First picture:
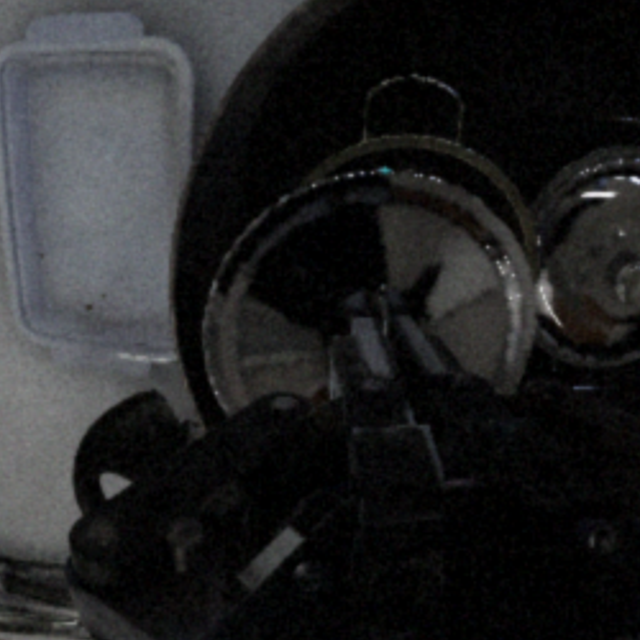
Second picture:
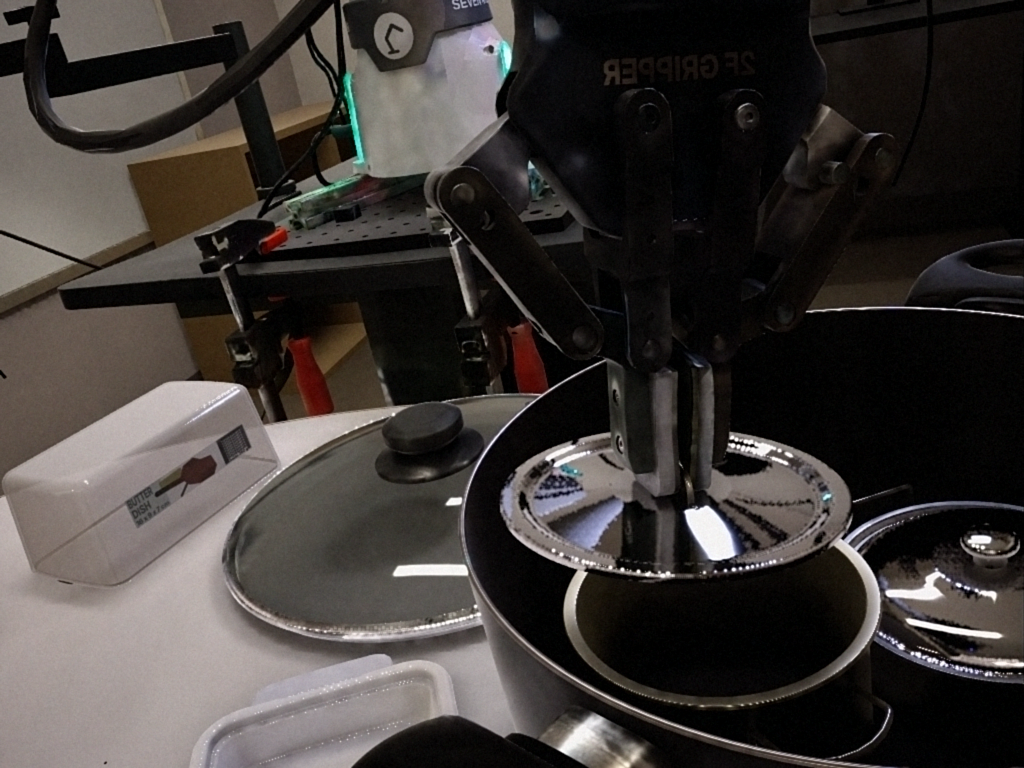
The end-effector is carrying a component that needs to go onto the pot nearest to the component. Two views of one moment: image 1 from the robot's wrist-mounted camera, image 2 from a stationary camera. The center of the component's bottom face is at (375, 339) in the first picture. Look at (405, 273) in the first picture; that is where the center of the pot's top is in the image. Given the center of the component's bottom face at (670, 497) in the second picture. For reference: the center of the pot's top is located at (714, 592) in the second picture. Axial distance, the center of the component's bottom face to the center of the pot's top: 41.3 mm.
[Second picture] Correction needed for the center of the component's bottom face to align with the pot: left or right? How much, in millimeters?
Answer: 9 mm right
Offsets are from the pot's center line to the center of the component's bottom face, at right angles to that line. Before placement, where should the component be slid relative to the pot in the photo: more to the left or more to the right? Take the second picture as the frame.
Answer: It should be slid more to the right.
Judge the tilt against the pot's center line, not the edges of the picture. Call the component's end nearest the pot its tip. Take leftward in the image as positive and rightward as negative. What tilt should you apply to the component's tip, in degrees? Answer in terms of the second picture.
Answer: -6.6°
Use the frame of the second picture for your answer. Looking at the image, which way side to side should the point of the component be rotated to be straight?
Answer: Right
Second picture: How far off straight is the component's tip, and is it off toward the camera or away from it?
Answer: 6.3°, toward the camera
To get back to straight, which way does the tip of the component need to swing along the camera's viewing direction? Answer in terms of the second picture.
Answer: Away from the camera
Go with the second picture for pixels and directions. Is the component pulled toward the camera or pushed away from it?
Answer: pulled
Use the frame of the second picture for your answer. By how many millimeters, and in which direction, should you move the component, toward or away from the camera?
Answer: 8 mm away from the camera
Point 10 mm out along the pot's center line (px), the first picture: (407, 285)
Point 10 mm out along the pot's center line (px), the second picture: (711, 566)
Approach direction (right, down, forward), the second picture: [0.19, 0.90, 0.39]
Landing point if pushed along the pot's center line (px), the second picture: (686, 610)
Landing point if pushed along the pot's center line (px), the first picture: (372, 282)
